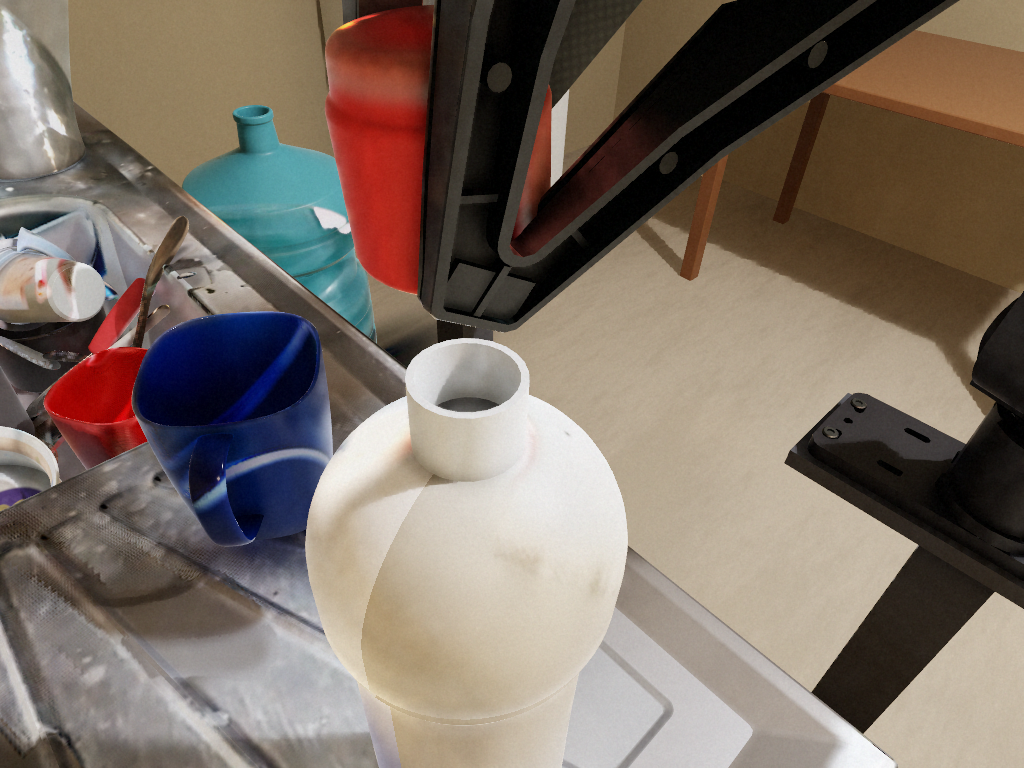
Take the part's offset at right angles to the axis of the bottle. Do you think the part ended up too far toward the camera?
Yes
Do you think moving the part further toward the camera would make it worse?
Yes
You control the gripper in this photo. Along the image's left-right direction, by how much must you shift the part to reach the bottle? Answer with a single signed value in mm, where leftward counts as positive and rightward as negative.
-1.7 mm
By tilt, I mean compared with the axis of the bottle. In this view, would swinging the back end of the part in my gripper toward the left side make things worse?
Yes
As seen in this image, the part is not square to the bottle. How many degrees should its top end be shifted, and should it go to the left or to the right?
4 degrees, to the right
